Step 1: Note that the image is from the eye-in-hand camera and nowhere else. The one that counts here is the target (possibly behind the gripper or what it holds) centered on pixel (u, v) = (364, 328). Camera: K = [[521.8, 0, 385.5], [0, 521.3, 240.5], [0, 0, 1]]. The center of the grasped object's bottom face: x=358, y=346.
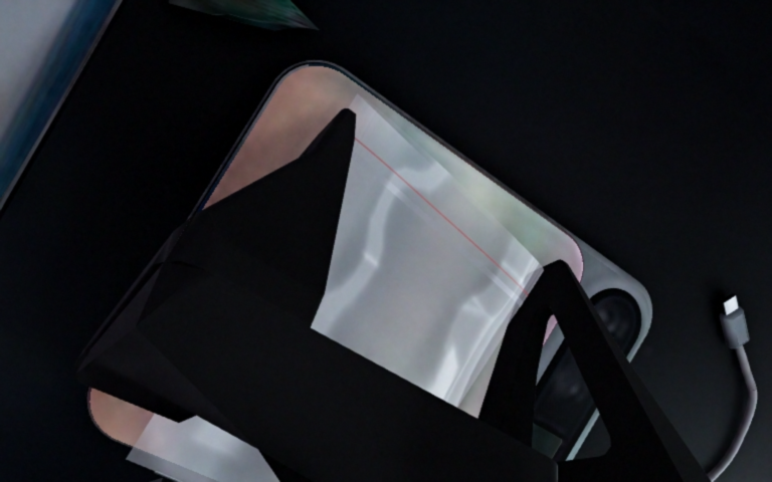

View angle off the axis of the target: 21°
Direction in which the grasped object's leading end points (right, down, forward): [-0.30, -0.20, 0.93]
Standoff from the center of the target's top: 15.6 mm
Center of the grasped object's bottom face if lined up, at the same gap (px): x=376, y=344
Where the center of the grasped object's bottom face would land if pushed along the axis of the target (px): x=348, y=330

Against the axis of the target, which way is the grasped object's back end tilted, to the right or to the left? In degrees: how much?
2° right

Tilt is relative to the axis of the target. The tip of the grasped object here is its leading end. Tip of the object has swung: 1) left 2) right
1

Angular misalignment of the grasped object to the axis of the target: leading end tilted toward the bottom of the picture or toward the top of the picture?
Up

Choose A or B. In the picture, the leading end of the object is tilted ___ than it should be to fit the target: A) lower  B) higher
B

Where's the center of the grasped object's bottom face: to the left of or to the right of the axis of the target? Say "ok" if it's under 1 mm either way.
Left

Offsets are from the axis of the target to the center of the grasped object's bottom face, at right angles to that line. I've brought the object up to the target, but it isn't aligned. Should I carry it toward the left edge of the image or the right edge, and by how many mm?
The right edge, 5.3 mm

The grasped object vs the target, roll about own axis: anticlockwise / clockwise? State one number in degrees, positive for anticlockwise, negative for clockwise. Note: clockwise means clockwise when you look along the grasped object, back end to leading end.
-1

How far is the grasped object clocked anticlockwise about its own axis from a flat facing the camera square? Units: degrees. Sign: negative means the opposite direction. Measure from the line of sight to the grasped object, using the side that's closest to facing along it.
25
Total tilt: 5°
